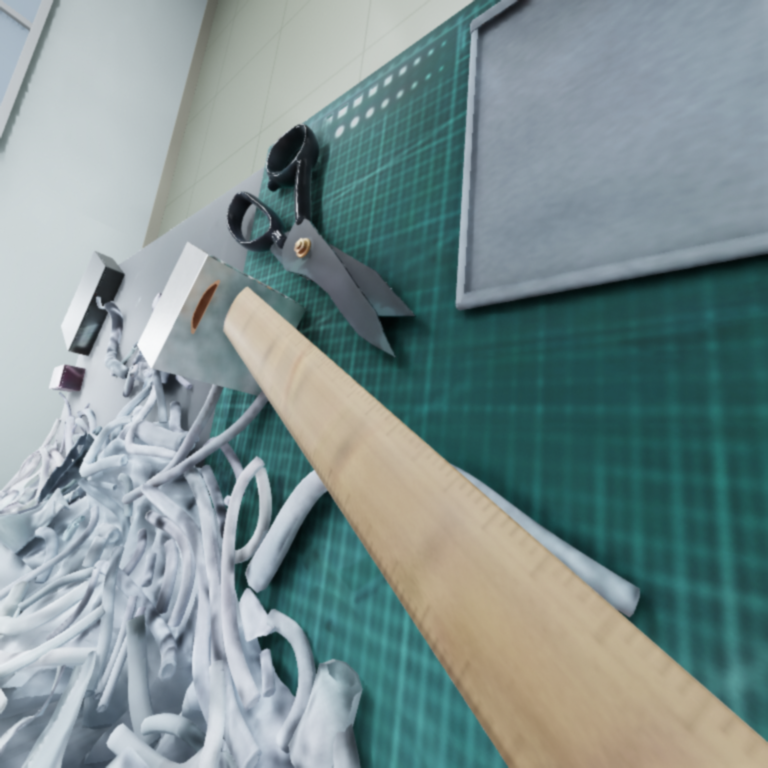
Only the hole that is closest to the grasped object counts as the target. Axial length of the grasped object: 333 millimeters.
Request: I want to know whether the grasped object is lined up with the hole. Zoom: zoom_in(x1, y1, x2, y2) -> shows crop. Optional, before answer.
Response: zoom_in(160, 190, 360, 390)
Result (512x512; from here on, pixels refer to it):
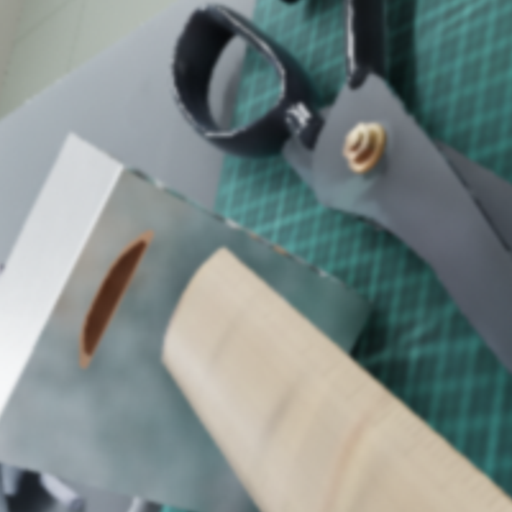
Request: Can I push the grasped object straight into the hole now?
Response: Not yet. Swing the grasped object's tail end 8° right and 5° down in the image, pivoting on its leading end. Shift the grasped object 10.3 mm left and 1.6 mm down in the image. Then push it straight in.
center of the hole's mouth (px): (108, 296)
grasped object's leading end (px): (188, 303)
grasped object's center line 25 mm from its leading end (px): (219, 339)
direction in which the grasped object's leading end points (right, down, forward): [-0.53, -0.42, 0.74]
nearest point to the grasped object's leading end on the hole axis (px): (139, 324)
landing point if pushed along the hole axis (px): (155, 276)
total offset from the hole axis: 10.5 mm
